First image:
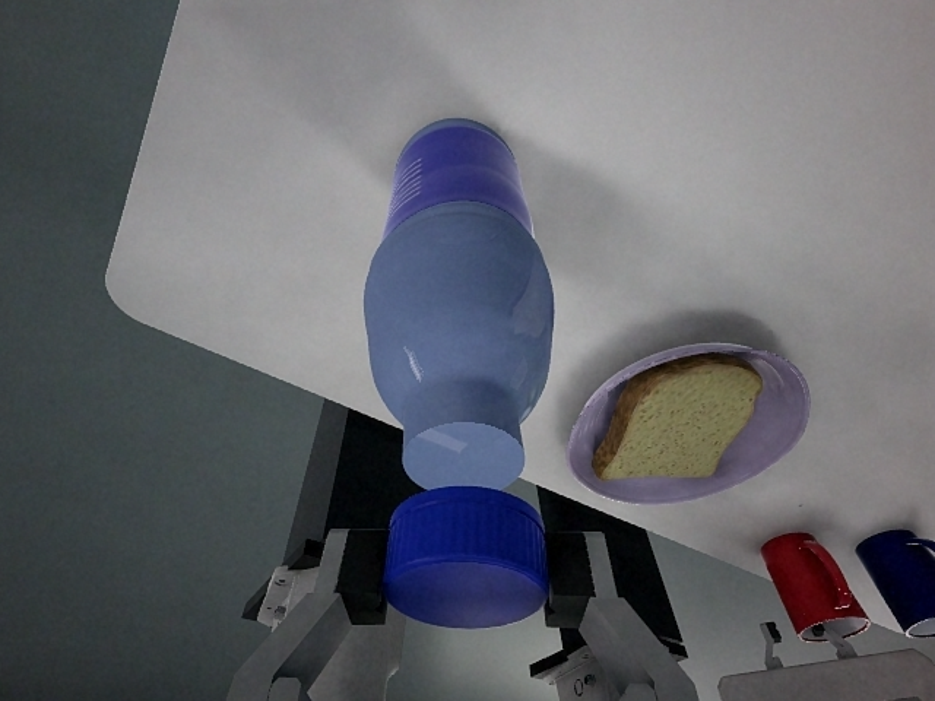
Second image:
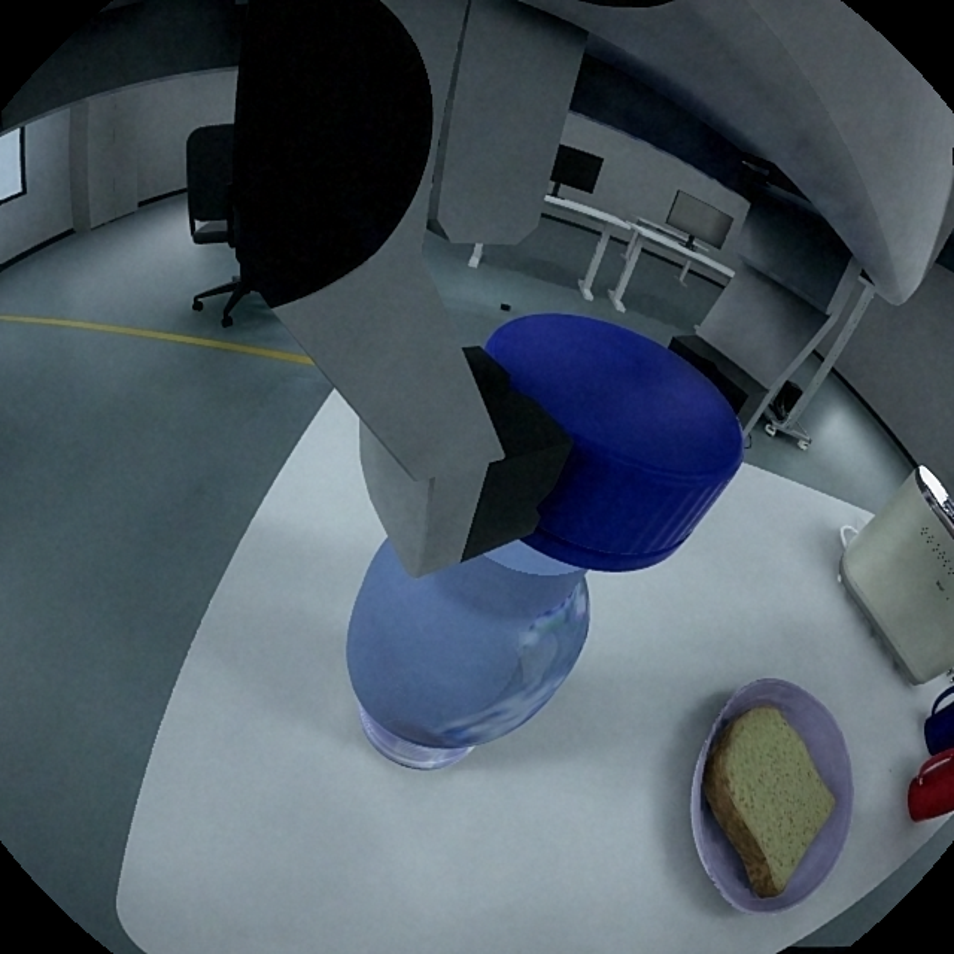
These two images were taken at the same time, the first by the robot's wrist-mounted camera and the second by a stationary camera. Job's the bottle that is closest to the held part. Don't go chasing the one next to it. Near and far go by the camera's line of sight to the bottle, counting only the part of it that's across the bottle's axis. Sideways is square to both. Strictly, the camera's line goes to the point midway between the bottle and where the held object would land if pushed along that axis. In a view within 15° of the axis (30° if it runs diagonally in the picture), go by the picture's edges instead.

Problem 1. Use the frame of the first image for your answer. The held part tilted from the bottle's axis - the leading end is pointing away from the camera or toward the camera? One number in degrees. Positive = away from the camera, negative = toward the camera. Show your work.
If it were straight, the held part would be seen about 61° from end-on
It's seen about 60° from end-on
Its rear end leans 61 - 60 = 1° toward the camera, so its leading end points away from the camera
So: 1
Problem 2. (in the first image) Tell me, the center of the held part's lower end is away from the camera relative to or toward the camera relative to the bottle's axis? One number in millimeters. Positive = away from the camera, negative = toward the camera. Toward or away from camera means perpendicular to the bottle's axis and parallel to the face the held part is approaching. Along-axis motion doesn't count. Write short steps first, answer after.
The first image: leading end at (466, 529), bottle at (463, 463)
The second image: leading end at (583, 466), bottle at (528, 501)
Let g be the gap along the axis, d the offset away from the first image's camera, and s the offset to the right in the first image
s ≈ 0.2 mm
In the first image it looks 17.0 mm out along the axis: 0.8 g + 0.6 d = 17.0
In the second image it looks 9.0 mm out along the axis: 0.72 g - 0.41 d + 0.56 s = 9.0
Solving: g = 16.2 mm, d = 6.7 mm
So: 6.7
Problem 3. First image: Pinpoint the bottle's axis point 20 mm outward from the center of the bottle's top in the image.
(466, 529)
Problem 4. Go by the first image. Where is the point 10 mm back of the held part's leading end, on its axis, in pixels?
(465, 566)
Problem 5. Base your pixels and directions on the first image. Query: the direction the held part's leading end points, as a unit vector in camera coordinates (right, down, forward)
[0.03, -0.65, 0.76]
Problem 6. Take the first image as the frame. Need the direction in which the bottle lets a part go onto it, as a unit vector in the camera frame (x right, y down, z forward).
[-0.03, -0.65, 0.76]
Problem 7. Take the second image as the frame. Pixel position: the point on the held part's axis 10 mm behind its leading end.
(606, 418)
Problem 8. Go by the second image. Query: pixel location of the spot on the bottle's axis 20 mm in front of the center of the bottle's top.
(566, 422)
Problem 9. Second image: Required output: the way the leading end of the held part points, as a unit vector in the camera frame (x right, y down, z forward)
[-0.17, 0.68, 0.71]
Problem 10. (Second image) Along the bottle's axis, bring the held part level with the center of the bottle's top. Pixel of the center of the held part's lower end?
(549, 527)
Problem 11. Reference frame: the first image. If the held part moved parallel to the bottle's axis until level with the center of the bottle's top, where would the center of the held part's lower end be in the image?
(465, 477)
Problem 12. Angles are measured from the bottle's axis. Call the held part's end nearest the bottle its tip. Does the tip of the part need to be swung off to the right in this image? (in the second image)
No.
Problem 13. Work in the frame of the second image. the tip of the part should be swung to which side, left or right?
left
